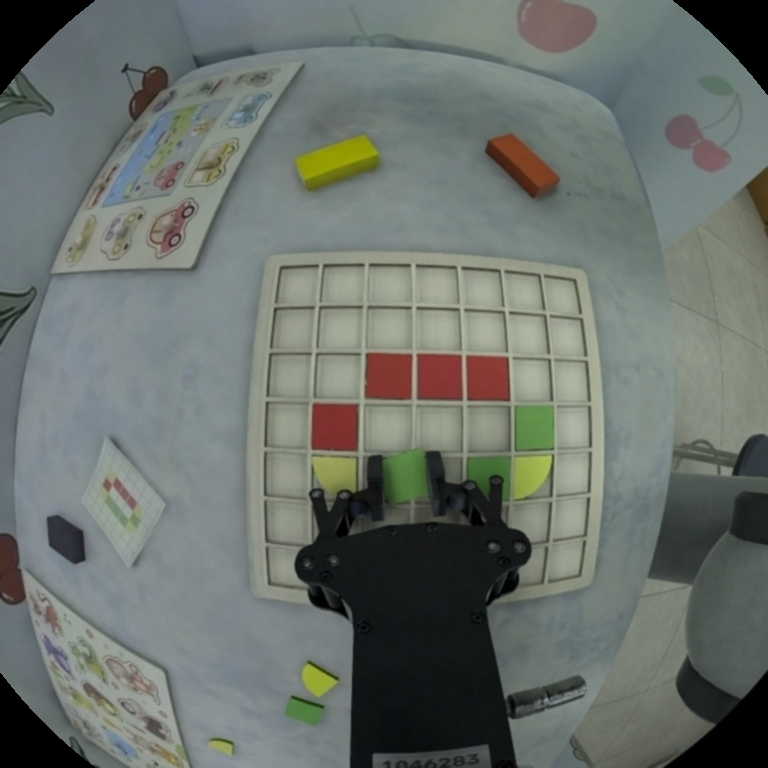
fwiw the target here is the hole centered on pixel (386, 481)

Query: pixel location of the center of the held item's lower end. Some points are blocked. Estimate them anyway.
[405, 476]
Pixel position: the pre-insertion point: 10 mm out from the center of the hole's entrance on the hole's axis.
[386, 483]
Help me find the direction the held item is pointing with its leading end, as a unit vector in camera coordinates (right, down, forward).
[0.03, 0.16, 0.99]
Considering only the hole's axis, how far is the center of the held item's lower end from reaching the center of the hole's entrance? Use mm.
Can't tell exactly when looking along the axis: about 0 to 14 mm. A side view would settle it.
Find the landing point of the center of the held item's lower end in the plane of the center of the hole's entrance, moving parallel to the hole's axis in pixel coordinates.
[405, 475]
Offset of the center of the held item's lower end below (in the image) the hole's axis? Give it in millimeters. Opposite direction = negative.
-3
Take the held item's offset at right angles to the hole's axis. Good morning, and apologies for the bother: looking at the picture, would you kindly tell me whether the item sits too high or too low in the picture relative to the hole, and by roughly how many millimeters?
Too high, by 3 mm
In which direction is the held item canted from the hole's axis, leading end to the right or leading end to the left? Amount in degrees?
Hard to tell from this view: somewhere between 31 degrees left and 5 degrees right. A closer look or another angle would help.
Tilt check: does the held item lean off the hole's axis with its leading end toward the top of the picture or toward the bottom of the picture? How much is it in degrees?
Unclear from this view: somewhere between 24 degrees up and 12 degrees down. A closer look or another angle would help.
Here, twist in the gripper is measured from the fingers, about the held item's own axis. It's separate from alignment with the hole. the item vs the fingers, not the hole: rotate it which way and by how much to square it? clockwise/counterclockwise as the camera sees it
clockwise, 13°
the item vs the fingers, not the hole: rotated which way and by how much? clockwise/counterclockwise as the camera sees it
counterclockwise, 13°
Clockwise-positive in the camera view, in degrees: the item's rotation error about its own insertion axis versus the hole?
-18°
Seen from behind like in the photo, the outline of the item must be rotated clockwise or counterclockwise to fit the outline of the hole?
clockwise
